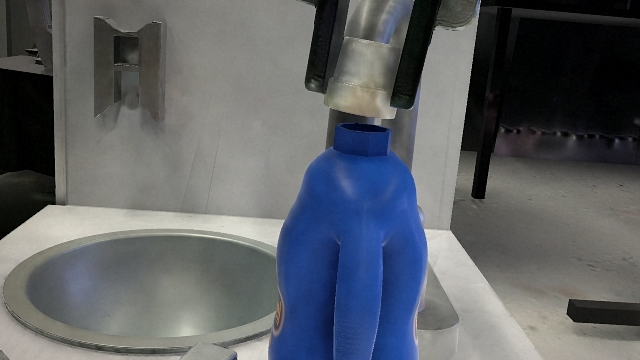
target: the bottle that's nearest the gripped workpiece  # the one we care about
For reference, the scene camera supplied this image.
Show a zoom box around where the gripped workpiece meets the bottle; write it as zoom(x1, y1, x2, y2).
zoom(310, 10, 460, 160)
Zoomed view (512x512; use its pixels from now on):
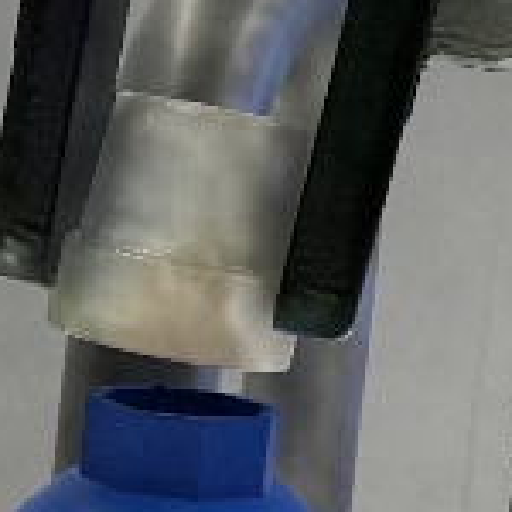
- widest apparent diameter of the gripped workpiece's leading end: 250 px
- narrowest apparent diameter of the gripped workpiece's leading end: 31 px
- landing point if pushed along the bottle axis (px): [160, 398]
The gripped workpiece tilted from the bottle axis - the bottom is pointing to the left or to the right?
left
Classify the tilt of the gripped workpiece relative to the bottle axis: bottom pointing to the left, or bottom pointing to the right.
left
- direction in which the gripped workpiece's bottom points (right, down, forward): [-0.19, 0.95, 0.24]
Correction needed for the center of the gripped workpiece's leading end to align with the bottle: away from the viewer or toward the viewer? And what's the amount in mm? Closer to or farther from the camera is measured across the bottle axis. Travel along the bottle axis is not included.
Hard to tell from this view: probably between 4.0 mm toward and 6.0 mm away. A closer look or another angle would help.
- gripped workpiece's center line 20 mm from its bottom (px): [207, 145]
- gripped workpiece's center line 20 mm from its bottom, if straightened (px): [184, 141]
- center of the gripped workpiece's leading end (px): [165, 345]
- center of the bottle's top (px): [183, 400]
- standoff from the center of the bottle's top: 5.3 mm
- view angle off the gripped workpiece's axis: 83 degrees
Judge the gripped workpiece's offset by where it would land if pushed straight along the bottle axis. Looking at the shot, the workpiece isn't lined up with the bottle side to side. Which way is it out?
Left
